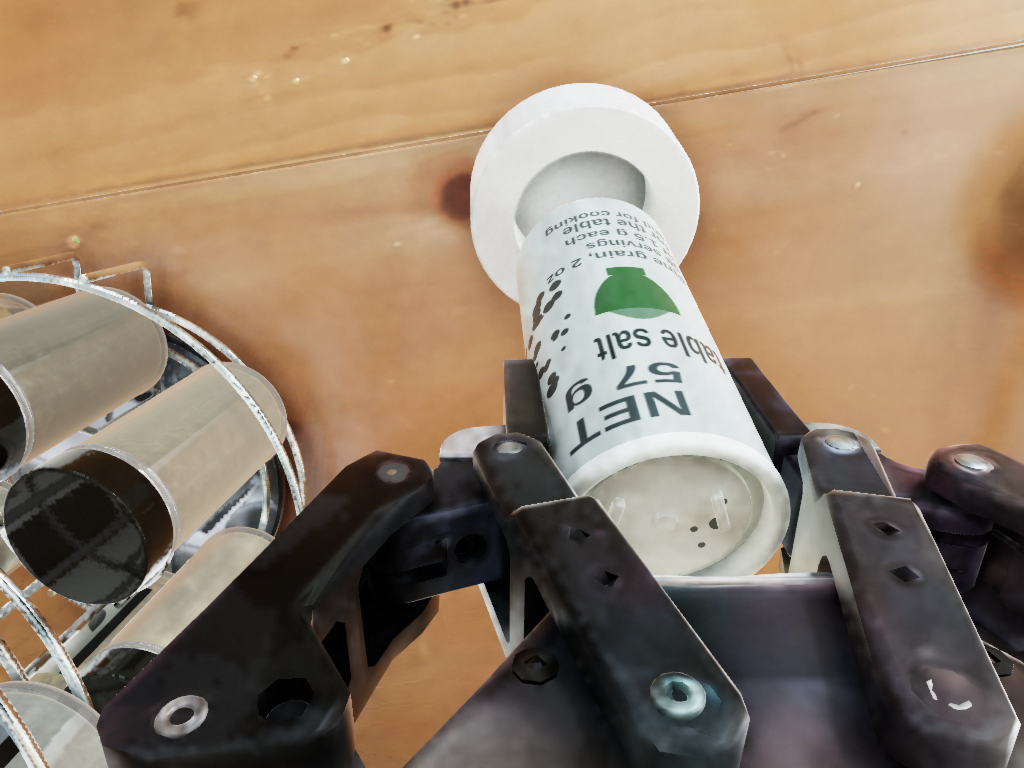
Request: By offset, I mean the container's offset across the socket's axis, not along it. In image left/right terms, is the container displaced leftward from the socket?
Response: Yes
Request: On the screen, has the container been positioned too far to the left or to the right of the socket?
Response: It has been positioned too far to the left.
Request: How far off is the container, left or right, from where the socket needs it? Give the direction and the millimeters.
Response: 2 mm left
